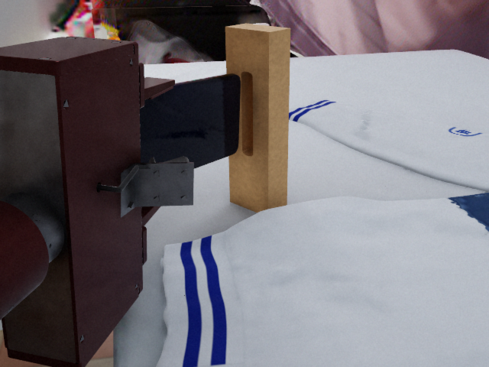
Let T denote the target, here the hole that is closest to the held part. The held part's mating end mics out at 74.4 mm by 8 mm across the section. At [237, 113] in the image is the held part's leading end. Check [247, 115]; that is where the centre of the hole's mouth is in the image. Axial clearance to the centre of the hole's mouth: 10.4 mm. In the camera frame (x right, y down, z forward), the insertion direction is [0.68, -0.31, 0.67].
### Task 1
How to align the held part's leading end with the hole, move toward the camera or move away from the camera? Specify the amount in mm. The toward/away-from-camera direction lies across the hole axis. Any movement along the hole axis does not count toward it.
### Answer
toward, 1 mm
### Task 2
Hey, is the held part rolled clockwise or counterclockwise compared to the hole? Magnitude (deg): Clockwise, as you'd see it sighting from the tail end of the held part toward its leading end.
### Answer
0°
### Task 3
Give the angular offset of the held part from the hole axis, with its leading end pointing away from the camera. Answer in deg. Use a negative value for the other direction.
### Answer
+8
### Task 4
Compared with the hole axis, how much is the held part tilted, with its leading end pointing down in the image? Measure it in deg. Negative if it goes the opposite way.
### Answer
+1
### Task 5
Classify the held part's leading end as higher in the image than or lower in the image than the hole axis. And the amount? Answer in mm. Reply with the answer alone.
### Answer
higher, 4 mm
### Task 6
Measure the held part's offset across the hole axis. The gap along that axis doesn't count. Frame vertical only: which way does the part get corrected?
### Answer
Toward the bottom
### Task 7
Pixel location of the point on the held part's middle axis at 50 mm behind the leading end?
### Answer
[202, 123]
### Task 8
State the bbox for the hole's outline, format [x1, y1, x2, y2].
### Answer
[241, 71, 253, 156]
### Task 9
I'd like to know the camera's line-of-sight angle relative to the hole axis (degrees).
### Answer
45°
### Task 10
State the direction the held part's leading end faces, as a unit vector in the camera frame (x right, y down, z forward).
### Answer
[0.59, -0.26, 0.77]
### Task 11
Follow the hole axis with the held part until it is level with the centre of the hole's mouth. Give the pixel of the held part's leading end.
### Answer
[245, 110]
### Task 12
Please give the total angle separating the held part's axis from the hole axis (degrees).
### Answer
8°
